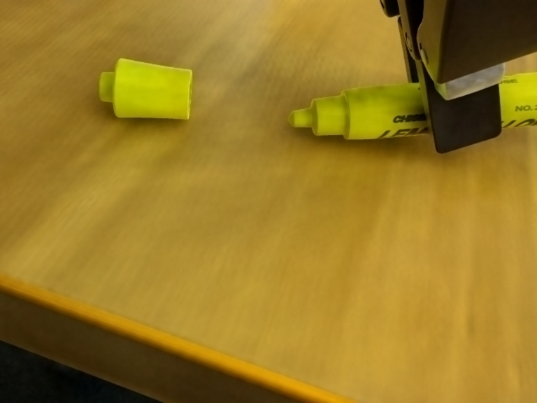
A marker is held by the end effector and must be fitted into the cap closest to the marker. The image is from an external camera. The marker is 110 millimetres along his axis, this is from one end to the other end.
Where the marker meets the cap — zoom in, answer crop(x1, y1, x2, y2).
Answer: crop(110, 0, 390, 280)
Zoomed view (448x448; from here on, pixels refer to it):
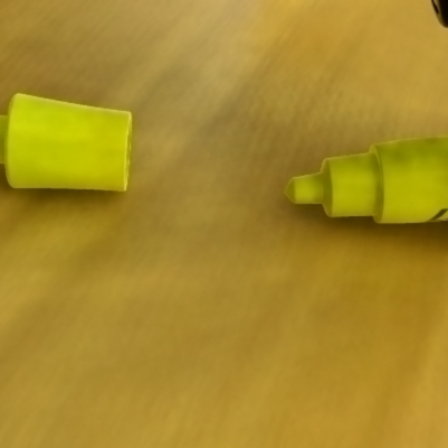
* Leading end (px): (283, 191)
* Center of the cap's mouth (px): (128, 151)
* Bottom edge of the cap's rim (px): (125, 184)
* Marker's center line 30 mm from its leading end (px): (426, 179)
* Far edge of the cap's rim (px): (129, 152)
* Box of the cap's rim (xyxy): [125, 119, 130, 184]
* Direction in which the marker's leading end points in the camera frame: [-0.99, 0.09, -0.06]
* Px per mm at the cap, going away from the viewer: 0.3
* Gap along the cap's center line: 32.3 mm
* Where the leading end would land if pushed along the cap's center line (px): (125, 176)
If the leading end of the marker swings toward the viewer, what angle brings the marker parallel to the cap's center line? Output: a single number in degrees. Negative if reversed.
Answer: 1
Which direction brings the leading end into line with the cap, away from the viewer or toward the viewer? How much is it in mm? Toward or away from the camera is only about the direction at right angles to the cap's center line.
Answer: Can't tell exactly from this view: probably between 2.0 mm toward and 16.0 mm away. A closer look or another angle would help.
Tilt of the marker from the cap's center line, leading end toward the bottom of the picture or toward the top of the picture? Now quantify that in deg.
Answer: Down, 10°
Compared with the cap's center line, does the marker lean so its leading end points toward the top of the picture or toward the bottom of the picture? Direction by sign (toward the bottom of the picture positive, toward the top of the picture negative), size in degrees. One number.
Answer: 10
